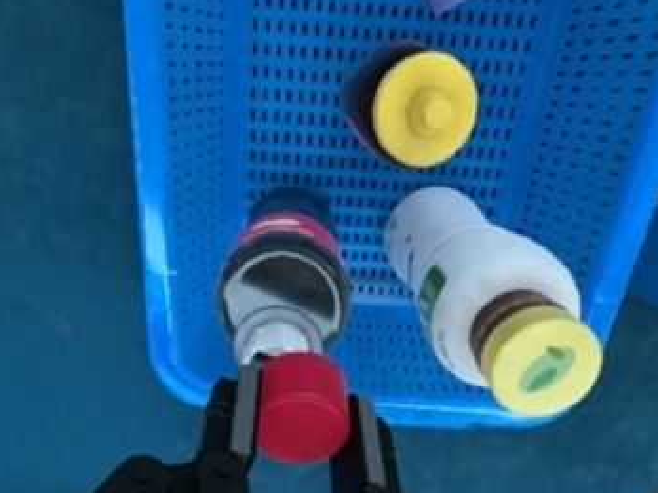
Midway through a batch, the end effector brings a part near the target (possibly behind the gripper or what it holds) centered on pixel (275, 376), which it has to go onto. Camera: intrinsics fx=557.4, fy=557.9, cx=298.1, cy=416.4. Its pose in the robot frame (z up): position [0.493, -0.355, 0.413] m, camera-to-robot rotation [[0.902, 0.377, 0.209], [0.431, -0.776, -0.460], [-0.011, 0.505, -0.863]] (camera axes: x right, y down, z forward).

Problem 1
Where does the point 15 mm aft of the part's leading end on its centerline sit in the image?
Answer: (299, 420)

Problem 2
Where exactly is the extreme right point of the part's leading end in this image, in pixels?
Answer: (345, 390)

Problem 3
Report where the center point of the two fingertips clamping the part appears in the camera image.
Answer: (297, 414)

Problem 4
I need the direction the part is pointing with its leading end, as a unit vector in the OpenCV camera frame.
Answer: [0.00, -0.70, 0.71]

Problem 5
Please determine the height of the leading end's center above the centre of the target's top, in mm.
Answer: 9.8

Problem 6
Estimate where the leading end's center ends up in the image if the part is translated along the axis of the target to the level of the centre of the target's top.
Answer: (300, 374)

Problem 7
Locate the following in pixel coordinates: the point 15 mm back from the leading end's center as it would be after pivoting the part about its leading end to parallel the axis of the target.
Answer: (299, 410)

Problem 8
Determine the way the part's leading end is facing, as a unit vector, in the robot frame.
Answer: [-0.12, 0.22, -0.97]

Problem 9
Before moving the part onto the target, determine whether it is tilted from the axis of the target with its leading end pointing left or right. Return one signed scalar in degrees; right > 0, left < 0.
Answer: -2

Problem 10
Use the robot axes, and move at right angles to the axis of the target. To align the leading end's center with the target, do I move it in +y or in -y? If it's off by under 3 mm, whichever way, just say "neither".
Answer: -y

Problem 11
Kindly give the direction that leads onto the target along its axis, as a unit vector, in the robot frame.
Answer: [0.00, 0.00, -1.00]

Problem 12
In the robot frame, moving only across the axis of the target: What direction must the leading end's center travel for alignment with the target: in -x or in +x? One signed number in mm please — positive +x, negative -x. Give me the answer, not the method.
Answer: -7.4

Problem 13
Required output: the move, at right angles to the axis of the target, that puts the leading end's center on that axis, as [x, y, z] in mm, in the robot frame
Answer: [-7.4, -4.1, 0.0]

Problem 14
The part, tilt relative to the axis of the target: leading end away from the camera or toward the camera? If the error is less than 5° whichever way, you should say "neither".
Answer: Toward

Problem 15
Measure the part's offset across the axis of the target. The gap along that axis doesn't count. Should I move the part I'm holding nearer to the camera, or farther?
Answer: I should move it farther.

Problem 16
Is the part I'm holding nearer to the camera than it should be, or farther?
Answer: It's nearer than it should be.

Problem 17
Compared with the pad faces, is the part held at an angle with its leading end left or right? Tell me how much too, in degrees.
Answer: 0°
